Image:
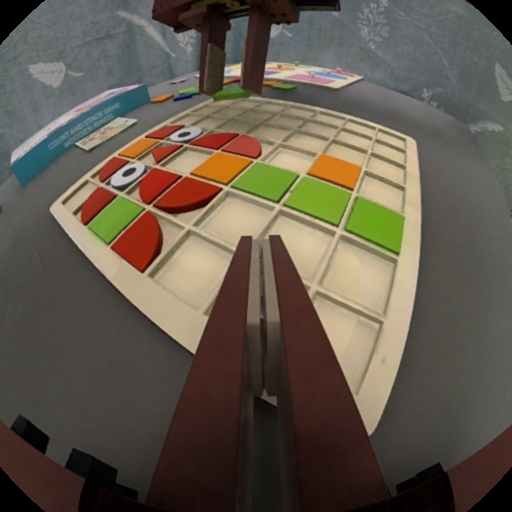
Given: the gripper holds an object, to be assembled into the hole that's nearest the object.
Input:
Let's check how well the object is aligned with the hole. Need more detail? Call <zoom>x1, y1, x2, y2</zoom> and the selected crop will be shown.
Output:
<zoom>180, 60, 280, 160</zoom>
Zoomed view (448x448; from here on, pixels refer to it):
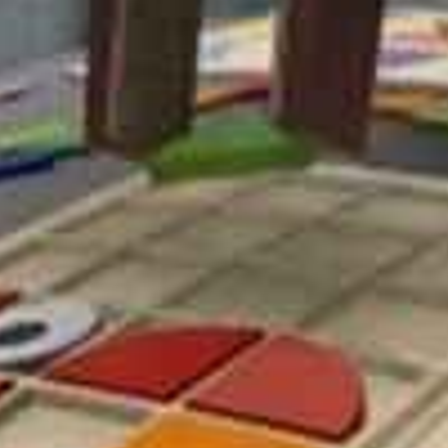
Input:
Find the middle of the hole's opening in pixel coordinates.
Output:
[263, 289]
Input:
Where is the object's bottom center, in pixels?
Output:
[252, 157]
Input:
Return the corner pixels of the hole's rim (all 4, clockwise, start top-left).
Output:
[156, 307], [246, 257], [367, 275], [282, 328]
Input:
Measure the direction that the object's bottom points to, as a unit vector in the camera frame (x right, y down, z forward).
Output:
[0.11, 0.60, 0.79]
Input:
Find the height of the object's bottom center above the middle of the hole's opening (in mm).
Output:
25.1
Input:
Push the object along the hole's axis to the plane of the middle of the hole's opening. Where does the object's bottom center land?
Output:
[263, 289]
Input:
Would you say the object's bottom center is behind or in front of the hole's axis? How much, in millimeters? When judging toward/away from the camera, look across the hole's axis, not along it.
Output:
Can't tell exactly from this view: probably between 4.0 mm in front and 6.0 mm behind. I'd look again from closer, or from another side.
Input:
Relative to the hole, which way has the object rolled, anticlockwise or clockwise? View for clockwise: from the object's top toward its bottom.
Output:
anticlockwise
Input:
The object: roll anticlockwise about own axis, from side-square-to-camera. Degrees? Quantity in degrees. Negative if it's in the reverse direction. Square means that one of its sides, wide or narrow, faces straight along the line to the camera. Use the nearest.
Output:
-19.3
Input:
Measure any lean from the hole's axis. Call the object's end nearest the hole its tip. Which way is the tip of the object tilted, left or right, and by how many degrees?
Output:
Right, 4.1 degrees
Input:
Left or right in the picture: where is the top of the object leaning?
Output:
Left
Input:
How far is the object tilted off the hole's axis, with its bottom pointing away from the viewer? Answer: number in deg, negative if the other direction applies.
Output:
-2.4
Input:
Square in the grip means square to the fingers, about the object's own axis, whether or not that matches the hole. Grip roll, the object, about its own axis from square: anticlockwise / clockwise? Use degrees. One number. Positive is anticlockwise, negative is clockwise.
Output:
9.0
